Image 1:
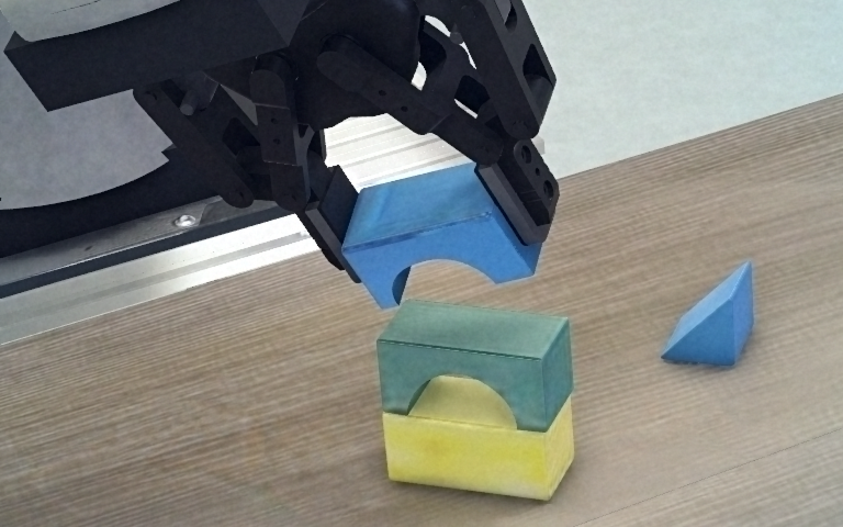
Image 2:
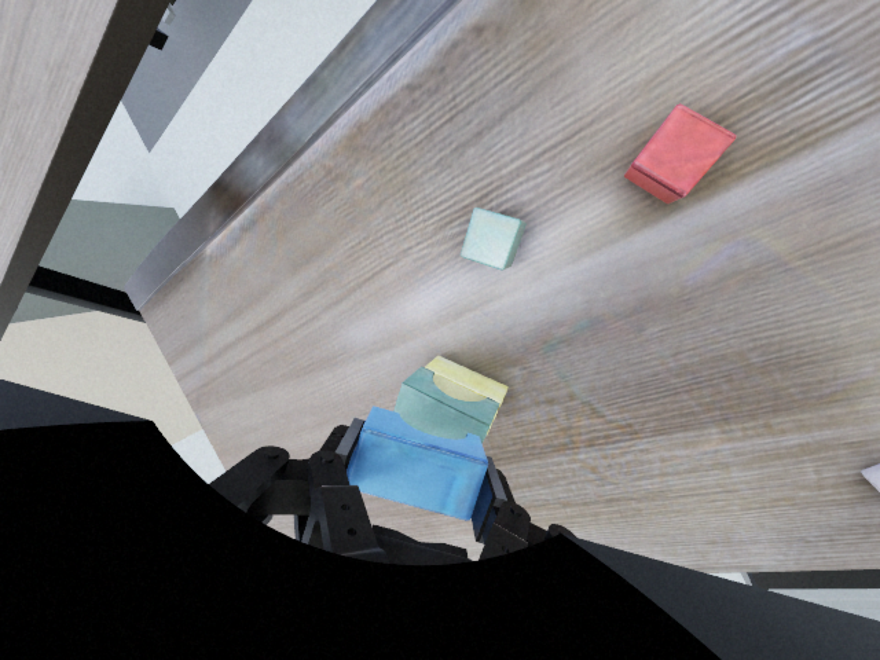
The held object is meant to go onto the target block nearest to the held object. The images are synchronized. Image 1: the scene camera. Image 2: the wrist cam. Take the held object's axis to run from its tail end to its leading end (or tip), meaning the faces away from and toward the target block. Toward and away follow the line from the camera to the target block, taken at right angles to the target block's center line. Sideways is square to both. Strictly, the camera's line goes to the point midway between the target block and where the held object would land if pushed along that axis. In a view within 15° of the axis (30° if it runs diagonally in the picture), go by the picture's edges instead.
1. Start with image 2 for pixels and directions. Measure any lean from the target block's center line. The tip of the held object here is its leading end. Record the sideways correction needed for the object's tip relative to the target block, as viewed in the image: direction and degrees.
Right, 15°
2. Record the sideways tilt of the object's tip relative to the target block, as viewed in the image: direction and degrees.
Left, 15°
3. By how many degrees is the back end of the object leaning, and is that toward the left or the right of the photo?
15°, toward the right.
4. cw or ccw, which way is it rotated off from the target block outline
ccw
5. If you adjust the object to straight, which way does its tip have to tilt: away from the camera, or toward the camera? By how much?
Toward the camera, 23 degrees
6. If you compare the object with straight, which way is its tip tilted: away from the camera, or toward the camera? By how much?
Away from the camera, 23 degrees
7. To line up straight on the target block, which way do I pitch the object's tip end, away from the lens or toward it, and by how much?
Toward the lens, 23°
